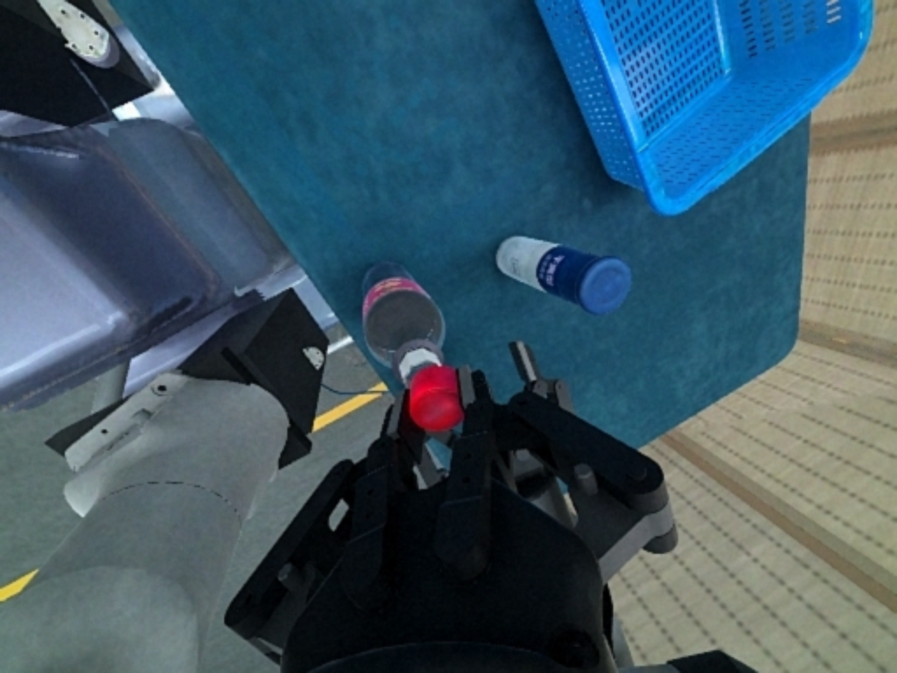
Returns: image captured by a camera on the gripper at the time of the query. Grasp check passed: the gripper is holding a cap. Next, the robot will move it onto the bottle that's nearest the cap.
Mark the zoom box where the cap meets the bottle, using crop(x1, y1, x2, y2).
crop(360, 290, 540, 470)
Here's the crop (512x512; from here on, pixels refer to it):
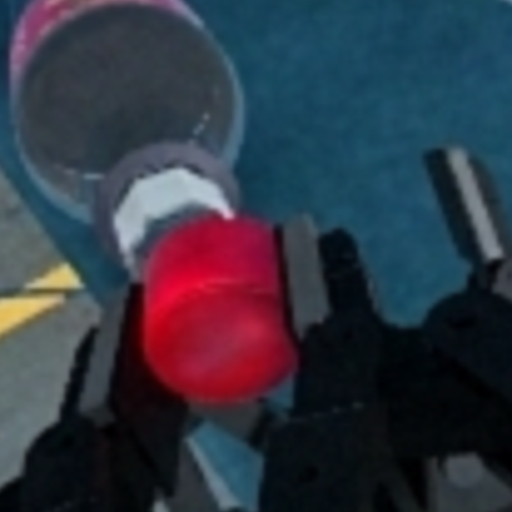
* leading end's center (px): (222, 278)
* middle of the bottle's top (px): (185, 255)
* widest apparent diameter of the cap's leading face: 153 px
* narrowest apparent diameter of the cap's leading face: 119 px
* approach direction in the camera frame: [-0.26, -0.37, 0.89]
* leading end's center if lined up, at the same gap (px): (191, 271)
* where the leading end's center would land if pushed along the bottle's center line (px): (215, 262)
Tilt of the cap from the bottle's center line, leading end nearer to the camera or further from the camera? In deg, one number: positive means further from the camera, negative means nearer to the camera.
-5
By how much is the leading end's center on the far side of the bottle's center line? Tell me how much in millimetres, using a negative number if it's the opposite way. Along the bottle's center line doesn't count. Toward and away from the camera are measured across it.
+4.2
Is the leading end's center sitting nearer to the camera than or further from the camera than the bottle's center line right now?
further
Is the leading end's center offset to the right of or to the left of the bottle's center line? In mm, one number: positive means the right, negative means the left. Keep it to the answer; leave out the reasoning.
+5.0
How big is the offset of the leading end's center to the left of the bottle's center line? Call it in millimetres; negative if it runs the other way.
-5.0
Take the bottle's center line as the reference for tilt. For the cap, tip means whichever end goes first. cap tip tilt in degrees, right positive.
13
